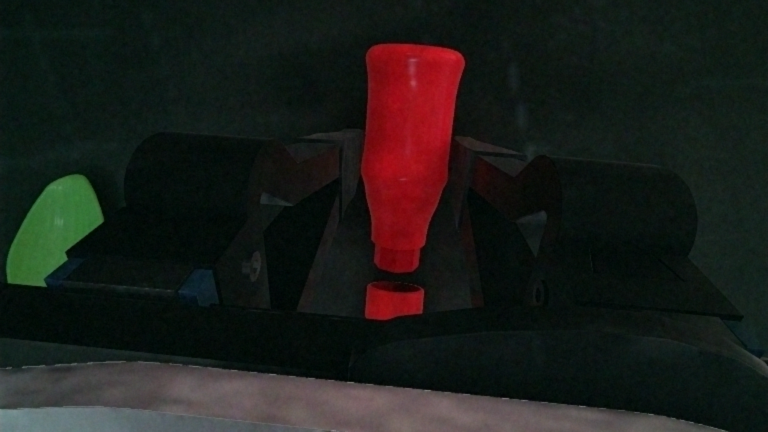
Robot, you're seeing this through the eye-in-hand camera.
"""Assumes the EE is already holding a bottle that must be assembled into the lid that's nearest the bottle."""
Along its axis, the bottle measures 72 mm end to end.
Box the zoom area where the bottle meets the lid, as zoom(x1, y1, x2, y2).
zoom(230, 110, 480, 360)
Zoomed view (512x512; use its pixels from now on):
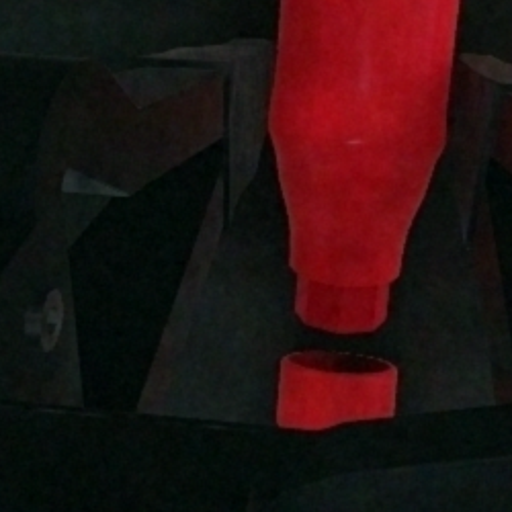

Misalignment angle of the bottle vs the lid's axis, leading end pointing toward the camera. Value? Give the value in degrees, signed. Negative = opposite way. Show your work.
If it were straight, the bottle would be seen about 82° from end-on
It's seen about 67° from end-on
Its back end leans 82 - 67 = 15° toward the camera, so its leading end points away from the camera
Answer: -15

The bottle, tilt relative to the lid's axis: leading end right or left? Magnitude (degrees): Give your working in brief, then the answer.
Leading end at (340,315)
50 mm back along its center line: (367,22)
If it were straight, that would be at (363,28)
The difference has a component of 3.4 px right
At about 6.06 px/mm, that's 3.4 / 6.06 = 0.6 mm
Its back end leans asin(0.6 / 50) = 1° that way, so its leading end points left
Answer: left, 1 degree
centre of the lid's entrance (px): (339,362)
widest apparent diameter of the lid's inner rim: 98 px
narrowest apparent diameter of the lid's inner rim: 19 px
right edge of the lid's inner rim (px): (389,366)
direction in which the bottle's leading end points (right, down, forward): [-0.08, 0.95, 0.29]
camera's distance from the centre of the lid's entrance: 14.9 cm
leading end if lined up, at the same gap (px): (343,315)
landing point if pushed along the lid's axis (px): (336,362)
